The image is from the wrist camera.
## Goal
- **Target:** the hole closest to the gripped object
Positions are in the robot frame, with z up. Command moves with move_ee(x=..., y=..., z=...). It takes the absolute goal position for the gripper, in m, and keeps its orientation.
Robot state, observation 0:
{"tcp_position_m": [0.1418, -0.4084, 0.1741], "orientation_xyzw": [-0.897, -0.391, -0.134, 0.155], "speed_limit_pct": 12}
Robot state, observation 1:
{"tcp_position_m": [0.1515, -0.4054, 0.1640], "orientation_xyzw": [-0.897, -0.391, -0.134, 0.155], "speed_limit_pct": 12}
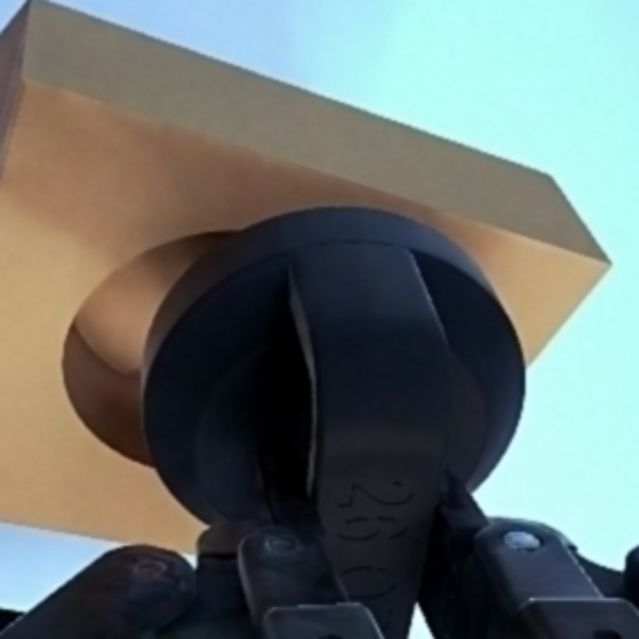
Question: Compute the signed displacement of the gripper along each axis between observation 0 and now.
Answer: [0.0097, 0.0030, -0.0101]
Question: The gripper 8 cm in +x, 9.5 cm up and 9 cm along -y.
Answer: move_ee(x=0.2315, y=-0.4954, z=0.2590)
